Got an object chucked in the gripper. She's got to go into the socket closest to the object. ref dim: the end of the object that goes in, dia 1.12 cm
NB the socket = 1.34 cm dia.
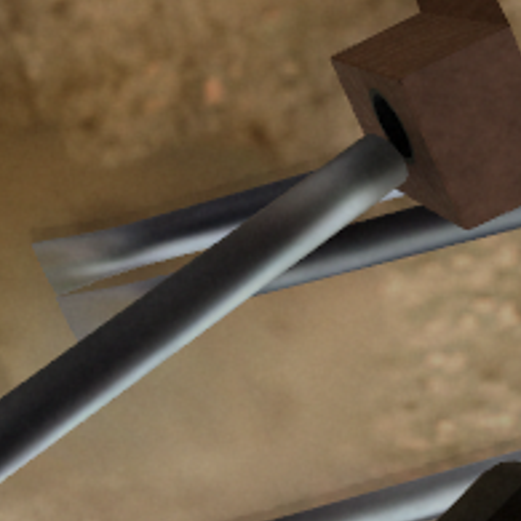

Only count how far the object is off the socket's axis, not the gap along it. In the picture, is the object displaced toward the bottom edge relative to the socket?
Yes

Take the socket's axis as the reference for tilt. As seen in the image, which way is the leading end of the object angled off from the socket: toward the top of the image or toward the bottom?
top

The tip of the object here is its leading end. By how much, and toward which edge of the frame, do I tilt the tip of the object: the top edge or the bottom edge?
9° toward the bottom edge

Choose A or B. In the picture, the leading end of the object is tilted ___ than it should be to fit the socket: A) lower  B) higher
B

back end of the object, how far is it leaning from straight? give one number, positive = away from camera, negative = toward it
-19°

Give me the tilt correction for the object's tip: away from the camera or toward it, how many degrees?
Toward the camera, 19°

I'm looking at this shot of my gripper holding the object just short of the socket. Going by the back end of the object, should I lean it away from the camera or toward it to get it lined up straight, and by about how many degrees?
Away from the camera, 19°
